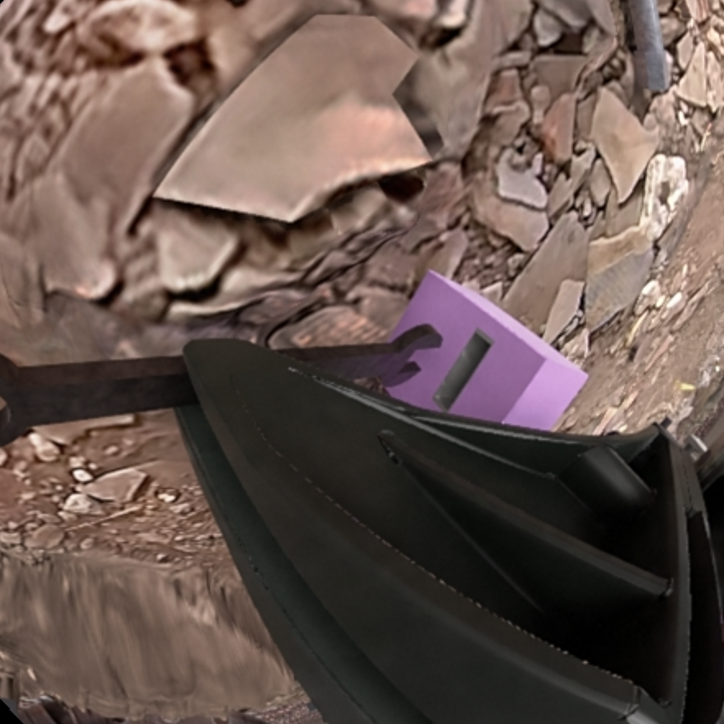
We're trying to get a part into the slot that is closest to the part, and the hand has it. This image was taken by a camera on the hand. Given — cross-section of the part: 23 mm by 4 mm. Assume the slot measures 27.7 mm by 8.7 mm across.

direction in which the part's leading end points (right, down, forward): [0.56, -0.05, 0.83]
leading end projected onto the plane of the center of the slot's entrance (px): (457, 362)
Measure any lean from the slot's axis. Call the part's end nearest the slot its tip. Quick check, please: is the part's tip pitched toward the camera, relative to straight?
No
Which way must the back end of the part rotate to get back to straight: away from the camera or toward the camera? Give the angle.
Away from the camera, 15°
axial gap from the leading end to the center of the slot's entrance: 15.2 mm
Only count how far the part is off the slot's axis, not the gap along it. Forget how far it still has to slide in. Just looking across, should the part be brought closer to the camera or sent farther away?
closer
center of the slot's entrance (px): (461, 371)
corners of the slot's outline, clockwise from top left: (475, 331), (491, 345), (447, 410), (434, 395)
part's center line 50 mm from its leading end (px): (302, 368)
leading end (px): (427, 354)
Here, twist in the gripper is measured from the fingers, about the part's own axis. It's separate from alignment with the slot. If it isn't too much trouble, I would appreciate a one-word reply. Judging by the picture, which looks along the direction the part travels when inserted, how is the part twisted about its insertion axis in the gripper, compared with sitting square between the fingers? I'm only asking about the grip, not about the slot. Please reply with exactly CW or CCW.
CW
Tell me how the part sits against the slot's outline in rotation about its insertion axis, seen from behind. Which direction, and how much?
Clockwise, 11 degrees
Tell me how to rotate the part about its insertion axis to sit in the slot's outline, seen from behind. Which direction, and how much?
Counterclockwise, 11 degrees
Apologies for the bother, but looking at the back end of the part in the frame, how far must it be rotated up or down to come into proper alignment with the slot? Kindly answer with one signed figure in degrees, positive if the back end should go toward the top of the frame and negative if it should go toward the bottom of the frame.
+12°
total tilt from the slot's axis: 19°
